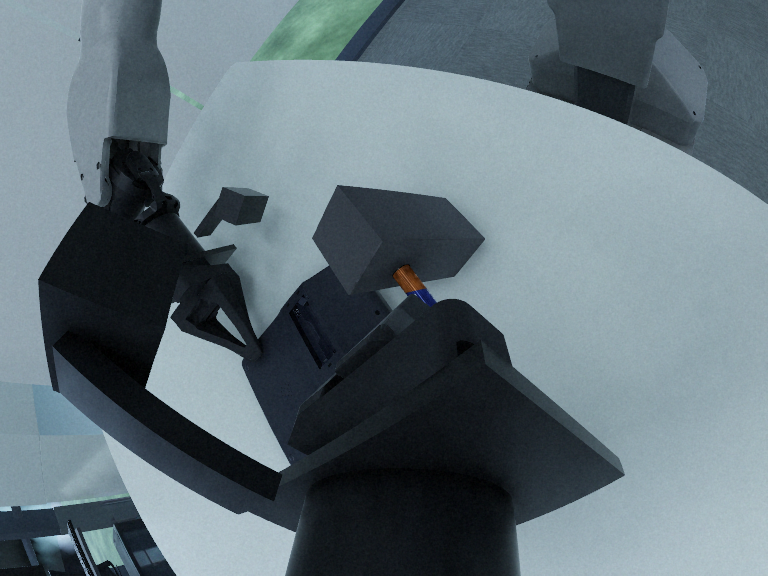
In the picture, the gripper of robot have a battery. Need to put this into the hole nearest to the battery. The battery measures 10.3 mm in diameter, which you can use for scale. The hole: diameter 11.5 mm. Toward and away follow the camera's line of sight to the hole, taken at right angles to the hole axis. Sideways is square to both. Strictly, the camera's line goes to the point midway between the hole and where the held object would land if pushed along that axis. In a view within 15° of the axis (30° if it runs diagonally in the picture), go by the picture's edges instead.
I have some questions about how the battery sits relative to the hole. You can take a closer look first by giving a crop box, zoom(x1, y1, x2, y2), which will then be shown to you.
zoom(350, 230, 450, 330)
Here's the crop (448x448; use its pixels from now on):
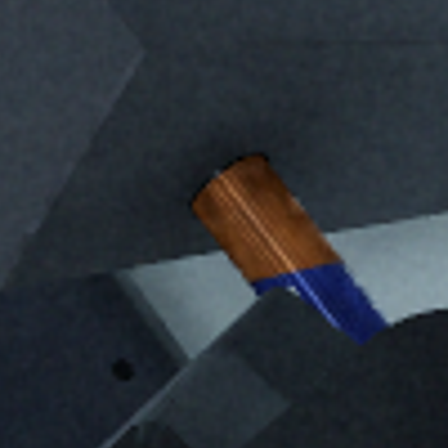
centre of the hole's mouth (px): (229, 187)
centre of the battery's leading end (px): (220, 174)
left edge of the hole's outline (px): (191, 216)
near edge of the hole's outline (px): (216, 170)
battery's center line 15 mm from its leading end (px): (298, 275)
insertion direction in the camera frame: [-0.53, -0.74, 0.42]
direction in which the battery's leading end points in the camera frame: [-0.58, -0.78, 0.24]
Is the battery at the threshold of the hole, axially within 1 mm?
yes
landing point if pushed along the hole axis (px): (218, 171)
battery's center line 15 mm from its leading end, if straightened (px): (295, 270)
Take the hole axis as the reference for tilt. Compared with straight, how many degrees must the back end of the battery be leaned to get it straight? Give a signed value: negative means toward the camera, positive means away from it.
-10°
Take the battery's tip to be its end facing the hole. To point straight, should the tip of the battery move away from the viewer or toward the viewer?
away
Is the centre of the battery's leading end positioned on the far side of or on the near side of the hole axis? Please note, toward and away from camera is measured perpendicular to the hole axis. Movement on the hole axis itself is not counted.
near side
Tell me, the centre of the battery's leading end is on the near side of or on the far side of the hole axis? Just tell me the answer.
near side
